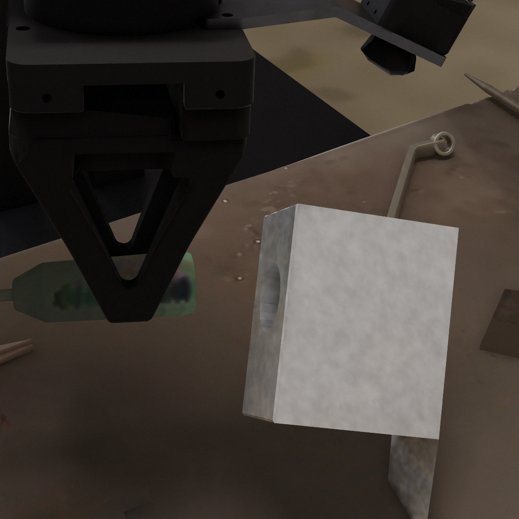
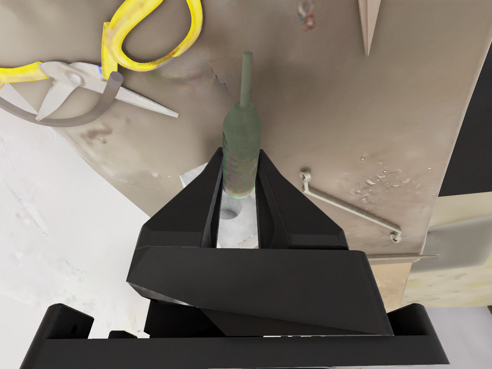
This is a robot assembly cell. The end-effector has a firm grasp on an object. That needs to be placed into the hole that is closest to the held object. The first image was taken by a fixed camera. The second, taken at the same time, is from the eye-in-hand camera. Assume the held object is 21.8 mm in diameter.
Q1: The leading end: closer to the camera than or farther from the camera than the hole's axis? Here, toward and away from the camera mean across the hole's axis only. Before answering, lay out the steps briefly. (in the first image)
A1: The first image: leading end at (192, 282), hole at (269, 297)
The second image: leading end at (238, 187), hole at (226, 204)
Let g be the gap along the axis, d the offset away from the first image's camera, and s the offset downward in the first image
s ≈ -1.6 mm
In the first image it looks 26.4 mm out along the axis: 0.96 g + 0.27 d = 26.4
In the second image it looks 7.4 mm across the axis (right is positive): 0.89 d - 0.45 s = 7.4
Solving: g = 25.4 mm, d = 7.5 mm
=> farther

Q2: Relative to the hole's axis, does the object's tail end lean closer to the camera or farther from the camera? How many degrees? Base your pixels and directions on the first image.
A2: 6° farther

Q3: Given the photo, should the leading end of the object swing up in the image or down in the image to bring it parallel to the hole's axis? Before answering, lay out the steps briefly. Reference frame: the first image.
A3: Leading end at (192, 282)
50 mm back along its center line: (42, 292)
If it were straight, that would be at (44, 263)
The difference has a component of 29.5 px down in the image
At about 3.04 px/mm, that's 29.5 / 3.04 = 9.7 mm
Its tail end leans asin(9.7 / 50) = 11° that way, so its leading end points up in the image
=> down

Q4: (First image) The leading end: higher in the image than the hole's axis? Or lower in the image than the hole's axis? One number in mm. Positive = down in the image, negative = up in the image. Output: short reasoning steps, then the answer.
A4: Leading end at (192, 282), hole at (269, 297)
Gap along the axis ≈ 25.4 mm
Pushed straight in, it lands at (264, 292)
Its miss has a component of 4.7 px up in the image
Scale that way ≈ 2.94 px/mm
Offset = 4.7 / 2.94 = 1.6 mm
=> -1.6

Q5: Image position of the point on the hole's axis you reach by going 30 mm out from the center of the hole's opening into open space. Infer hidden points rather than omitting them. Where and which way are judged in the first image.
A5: (183, 286)

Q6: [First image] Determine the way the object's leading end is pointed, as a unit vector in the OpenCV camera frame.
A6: [0.99, -0.06, 0.16]

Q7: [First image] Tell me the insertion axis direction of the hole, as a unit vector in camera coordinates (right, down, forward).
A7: [0.96, 0.13, 0.26]

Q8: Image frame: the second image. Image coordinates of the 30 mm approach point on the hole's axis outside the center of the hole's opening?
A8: (227, 186)

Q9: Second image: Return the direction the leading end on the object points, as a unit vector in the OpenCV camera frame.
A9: [-0.07, 0.65, 0.76]

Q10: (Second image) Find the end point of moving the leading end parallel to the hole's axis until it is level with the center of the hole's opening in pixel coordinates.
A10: (236, 202)

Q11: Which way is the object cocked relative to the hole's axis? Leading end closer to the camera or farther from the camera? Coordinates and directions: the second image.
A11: closer

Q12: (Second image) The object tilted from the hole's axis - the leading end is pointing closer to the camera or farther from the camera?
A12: closer

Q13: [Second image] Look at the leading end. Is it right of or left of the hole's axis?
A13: right

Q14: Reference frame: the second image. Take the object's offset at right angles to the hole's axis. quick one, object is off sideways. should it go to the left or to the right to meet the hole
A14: to the left
